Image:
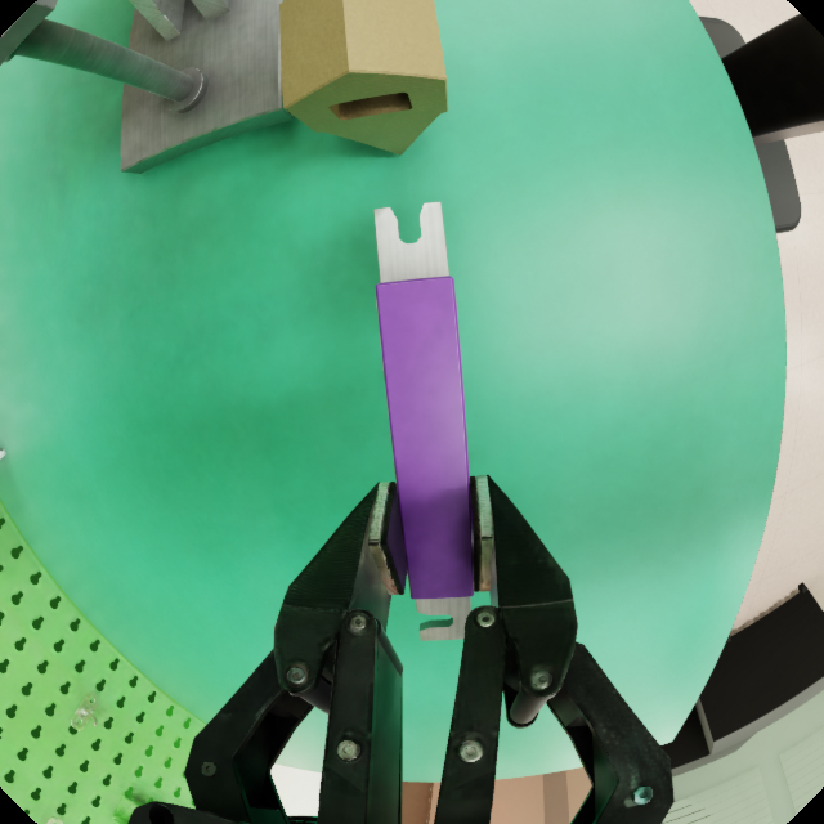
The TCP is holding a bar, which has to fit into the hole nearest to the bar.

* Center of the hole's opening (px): (371, 106)
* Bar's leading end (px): (407, 206)
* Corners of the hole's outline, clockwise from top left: (326, 106), (407, 91), (413, 109), (341, 121)
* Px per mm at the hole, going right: 3.5
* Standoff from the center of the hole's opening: 33.1 mm
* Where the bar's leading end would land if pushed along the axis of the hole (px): (395, 97)
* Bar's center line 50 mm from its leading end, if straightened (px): (424, 381)
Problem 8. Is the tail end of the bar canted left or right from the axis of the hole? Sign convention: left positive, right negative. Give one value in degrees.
0
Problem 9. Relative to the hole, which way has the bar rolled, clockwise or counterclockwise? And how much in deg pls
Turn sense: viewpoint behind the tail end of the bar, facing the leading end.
Clockwise, 3 degrees
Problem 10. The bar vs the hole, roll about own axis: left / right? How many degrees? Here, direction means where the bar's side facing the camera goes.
Right, 3 degrees
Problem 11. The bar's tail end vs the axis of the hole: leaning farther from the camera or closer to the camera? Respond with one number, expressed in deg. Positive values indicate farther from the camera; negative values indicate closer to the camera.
-11
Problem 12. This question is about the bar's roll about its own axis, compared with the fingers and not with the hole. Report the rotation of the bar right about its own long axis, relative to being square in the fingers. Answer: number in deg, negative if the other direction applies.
3
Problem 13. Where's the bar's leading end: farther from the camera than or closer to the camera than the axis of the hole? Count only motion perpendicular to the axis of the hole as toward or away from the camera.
Closer
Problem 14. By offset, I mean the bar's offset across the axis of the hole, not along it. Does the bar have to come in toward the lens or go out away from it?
out
